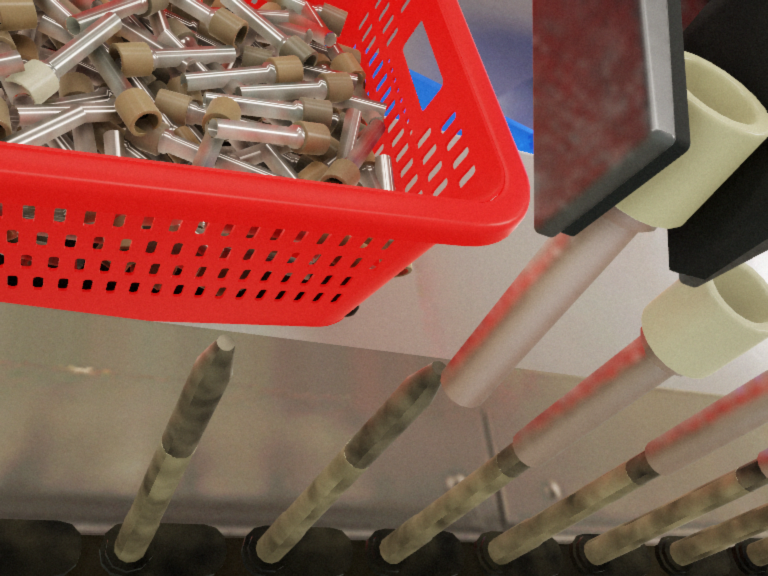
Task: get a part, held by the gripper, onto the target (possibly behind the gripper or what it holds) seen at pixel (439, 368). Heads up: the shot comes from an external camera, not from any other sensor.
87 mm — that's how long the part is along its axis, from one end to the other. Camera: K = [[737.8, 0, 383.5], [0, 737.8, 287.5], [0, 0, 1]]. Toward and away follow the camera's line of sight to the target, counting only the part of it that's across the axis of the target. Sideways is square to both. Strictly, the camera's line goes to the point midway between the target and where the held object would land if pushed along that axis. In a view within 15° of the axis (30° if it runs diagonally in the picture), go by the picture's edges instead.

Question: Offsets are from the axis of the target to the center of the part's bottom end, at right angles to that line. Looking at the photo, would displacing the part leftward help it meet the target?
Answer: Yes

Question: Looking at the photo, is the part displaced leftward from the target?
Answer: No

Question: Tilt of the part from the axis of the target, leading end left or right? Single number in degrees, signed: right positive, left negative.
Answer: +4

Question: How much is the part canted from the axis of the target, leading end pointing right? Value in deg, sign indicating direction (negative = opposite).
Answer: +4

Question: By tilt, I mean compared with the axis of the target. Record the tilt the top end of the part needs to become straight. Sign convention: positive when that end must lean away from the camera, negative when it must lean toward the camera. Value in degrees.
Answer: -4°

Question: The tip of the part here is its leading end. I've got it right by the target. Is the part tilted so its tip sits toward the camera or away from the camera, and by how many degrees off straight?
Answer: Tip toward the camera, 4°

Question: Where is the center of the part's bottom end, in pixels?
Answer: (463, 385)

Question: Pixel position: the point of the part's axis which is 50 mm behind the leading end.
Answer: (583, 244)

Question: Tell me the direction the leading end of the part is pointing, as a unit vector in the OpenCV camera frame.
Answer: [-0.38, 0.63, 0.68]

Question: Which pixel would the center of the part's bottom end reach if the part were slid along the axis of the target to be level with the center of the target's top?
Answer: (462, 386)

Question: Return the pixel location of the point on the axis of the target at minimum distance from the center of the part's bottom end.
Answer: (440, 366)

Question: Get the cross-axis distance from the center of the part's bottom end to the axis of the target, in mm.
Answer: 6.9 mm
